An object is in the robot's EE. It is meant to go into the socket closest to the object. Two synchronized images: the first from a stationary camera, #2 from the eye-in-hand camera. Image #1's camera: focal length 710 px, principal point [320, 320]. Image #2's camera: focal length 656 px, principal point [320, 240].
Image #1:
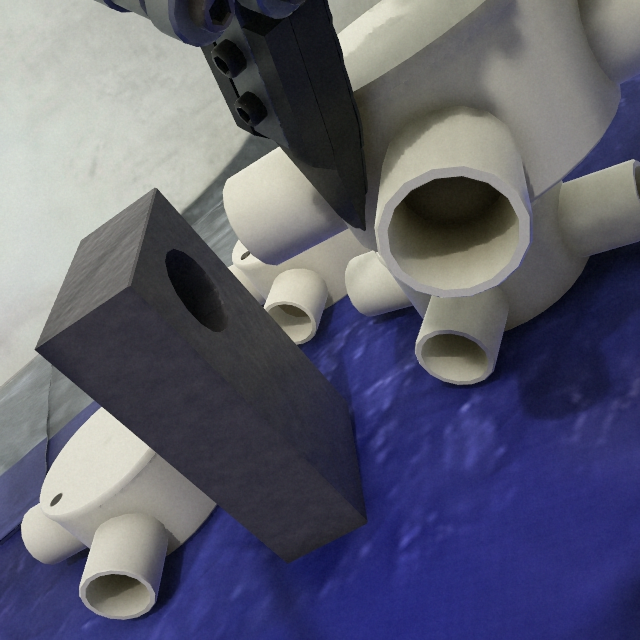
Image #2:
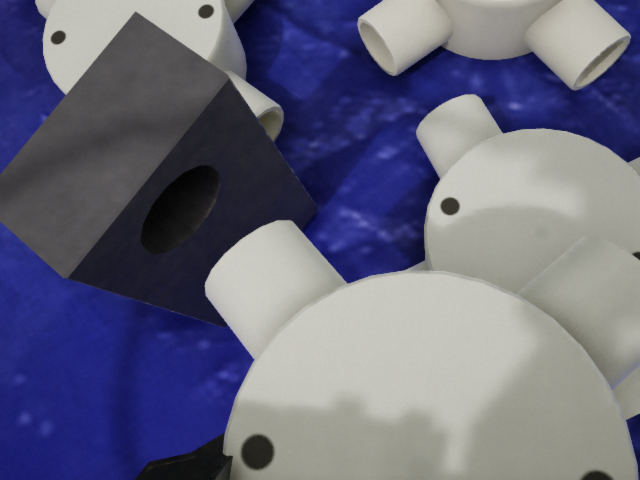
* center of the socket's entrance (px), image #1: [197, 290]
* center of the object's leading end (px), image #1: [254, 221]
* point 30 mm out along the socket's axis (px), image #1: [290, 229]
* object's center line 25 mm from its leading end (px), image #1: [336, 174]
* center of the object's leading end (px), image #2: [250, 258]
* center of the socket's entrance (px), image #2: [182, 210]
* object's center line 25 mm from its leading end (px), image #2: [322, 346]
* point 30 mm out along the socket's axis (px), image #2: [277, 285]
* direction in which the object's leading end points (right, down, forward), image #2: [-0.63, -0.72, 0.31]
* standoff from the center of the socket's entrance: 2.35 cm
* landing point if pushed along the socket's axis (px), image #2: [174, 198]
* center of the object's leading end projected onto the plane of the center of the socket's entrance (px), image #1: [181, 270]
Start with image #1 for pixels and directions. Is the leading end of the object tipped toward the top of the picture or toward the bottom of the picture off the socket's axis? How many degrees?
4° up
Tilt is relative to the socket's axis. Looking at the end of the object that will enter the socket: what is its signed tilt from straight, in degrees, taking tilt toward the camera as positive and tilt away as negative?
-11°
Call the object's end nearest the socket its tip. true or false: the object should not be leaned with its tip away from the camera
true
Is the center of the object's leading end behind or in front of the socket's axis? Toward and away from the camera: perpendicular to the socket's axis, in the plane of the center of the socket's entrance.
in front
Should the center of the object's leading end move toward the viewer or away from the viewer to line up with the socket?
away
